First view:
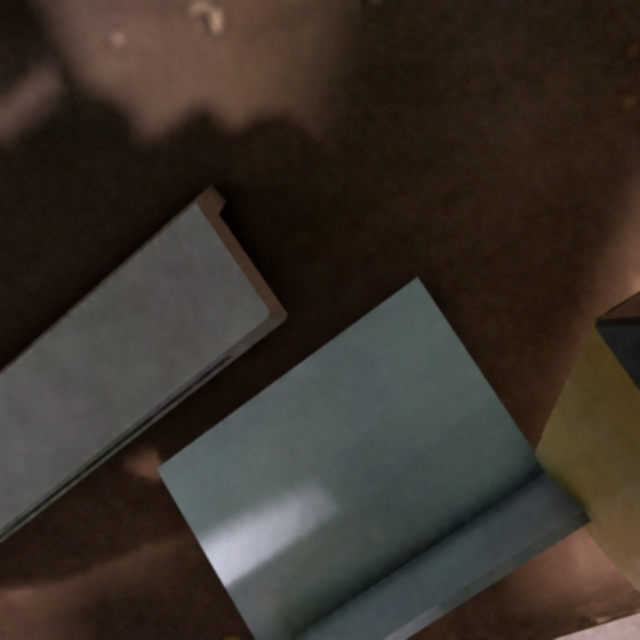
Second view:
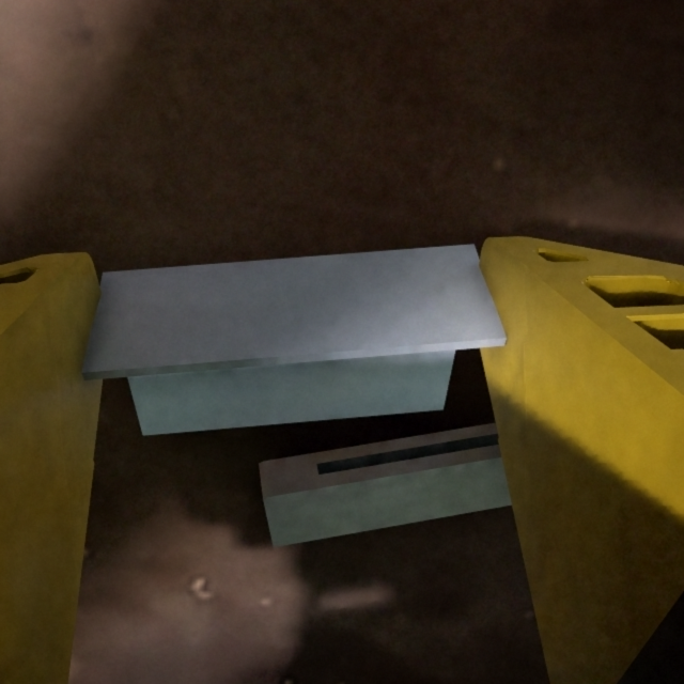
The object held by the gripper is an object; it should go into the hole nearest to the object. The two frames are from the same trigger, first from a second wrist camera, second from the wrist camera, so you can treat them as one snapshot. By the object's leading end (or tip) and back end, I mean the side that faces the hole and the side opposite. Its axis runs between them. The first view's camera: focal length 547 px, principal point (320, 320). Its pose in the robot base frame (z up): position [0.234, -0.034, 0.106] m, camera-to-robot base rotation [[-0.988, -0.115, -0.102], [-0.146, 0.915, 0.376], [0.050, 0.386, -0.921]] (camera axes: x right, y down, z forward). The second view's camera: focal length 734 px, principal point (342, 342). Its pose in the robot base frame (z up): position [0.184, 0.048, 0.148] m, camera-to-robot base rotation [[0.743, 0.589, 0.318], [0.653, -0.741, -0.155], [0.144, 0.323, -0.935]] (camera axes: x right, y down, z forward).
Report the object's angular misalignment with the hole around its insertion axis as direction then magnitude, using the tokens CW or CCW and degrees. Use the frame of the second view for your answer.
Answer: CW 5.0
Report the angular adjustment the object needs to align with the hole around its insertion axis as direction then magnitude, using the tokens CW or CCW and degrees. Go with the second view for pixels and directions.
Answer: CCW 5.0
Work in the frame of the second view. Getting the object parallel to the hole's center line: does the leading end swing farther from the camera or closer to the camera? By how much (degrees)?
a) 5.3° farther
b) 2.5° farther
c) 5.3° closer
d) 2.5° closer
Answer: a
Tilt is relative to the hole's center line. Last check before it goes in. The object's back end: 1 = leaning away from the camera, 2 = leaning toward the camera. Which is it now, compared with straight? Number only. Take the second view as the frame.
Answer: 1
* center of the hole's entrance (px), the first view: (105, 454)
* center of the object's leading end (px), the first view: (282, 376)
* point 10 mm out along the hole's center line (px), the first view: (134, 505)
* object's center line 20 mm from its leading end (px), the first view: (352, 475)
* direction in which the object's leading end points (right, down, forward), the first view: [-0.58, -0.81, 0.11]
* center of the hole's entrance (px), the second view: (466, 444)
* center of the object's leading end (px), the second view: (294, 419)
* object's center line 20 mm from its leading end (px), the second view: (286, 344)
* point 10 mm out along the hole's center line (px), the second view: (472, 415)
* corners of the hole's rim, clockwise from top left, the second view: (316, 463), (606, 415), (611, 425), (318, 474)
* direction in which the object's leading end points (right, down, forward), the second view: [0.02, 0.70, 0.72]
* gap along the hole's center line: 6 mm
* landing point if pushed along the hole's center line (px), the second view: (296, 437)
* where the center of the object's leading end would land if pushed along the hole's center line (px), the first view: (262, 345)
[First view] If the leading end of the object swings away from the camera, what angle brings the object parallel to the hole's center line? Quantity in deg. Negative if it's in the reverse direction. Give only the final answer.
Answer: +4.9
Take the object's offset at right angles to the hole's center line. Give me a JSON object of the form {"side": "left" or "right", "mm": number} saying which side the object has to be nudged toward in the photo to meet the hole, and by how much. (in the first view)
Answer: {"side": "left", "mm": 31}
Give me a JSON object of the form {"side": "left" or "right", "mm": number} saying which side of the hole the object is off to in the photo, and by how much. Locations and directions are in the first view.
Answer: {"side": "right", "mm": 31}
